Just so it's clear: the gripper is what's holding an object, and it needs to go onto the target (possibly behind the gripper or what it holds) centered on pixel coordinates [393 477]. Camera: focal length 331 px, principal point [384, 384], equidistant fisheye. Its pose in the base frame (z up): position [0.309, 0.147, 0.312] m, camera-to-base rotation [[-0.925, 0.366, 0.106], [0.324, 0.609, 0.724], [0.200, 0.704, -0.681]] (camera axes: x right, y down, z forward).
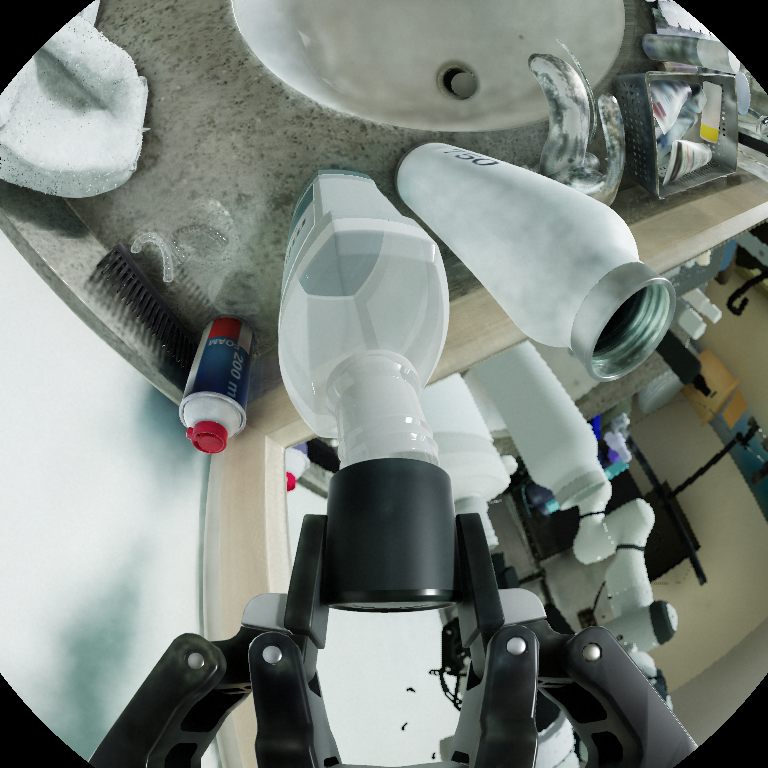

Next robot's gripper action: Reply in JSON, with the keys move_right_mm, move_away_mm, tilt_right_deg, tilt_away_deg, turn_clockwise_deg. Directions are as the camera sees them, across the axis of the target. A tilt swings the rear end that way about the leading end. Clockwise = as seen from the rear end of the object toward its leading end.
{"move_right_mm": 2.0, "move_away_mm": 2.2, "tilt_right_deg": 11, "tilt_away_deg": 1, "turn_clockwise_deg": 0}
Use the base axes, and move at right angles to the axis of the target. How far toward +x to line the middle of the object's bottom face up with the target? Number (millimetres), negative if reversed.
-1.5
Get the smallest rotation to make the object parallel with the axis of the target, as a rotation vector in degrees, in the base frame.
[-3, -11, 0]
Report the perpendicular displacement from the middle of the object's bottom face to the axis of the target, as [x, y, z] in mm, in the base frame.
[-1.5, 2.6, 0.0]
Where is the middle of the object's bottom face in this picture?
[390, 487]
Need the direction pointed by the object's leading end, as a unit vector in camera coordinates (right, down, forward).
[-0.01, -0.72, 0.69]
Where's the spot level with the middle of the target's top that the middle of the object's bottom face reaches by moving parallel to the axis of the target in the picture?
[387, 475]
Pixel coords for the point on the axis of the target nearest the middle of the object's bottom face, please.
[396, 489]
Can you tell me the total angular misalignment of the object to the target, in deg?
11
